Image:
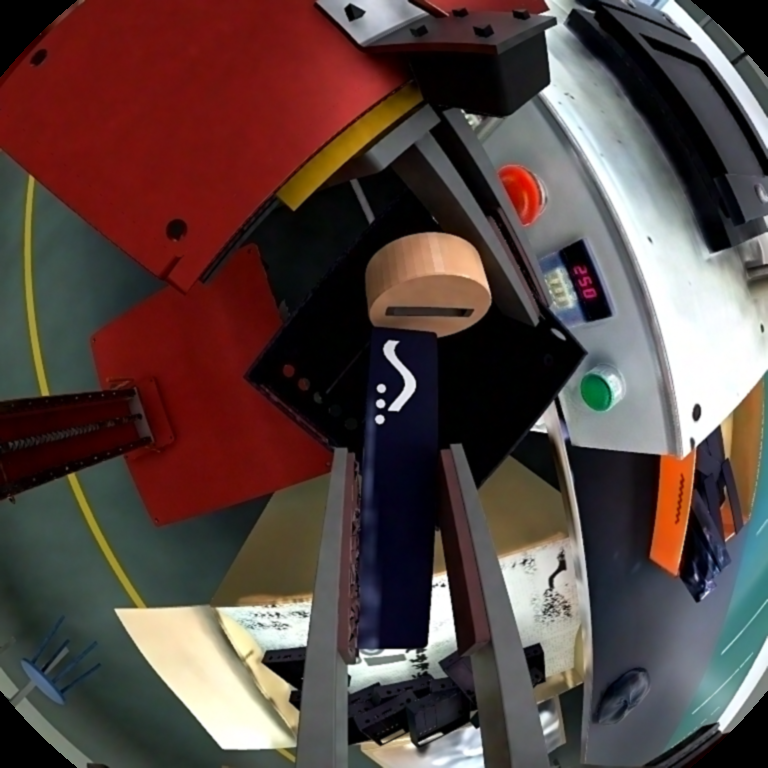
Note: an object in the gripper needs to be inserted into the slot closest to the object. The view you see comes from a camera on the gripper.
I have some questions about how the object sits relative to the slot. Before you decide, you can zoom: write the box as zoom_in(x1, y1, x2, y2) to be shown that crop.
zoom_in(190, 280, 550, 640)
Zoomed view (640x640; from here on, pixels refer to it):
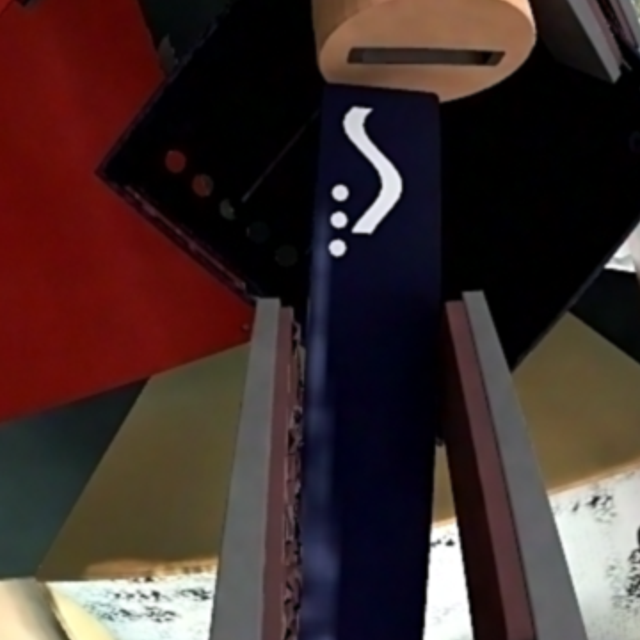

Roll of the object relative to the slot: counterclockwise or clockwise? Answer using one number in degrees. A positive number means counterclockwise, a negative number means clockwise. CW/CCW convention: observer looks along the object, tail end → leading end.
2

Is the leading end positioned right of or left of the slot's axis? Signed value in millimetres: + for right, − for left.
-10.0

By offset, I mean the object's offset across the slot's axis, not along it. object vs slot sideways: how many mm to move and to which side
10.0 mm, right

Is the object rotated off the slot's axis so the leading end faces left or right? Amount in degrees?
Right, 7°

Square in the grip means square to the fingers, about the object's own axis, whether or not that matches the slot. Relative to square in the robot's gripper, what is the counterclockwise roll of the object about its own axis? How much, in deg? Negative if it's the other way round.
-5

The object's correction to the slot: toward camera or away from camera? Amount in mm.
Toward camera, 1.1 mm.

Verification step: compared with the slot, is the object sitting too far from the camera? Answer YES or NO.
YES
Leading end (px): [381, 88]
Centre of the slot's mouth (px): [428, 56]
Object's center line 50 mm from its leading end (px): [373, 353]
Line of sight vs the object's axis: 63°
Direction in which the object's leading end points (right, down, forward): [0.04, -0.95, 0.31]

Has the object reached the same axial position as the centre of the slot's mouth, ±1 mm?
No
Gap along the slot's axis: 5.0 mm
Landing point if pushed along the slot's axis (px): [378, 66]
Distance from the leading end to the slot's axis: 10.1 mm
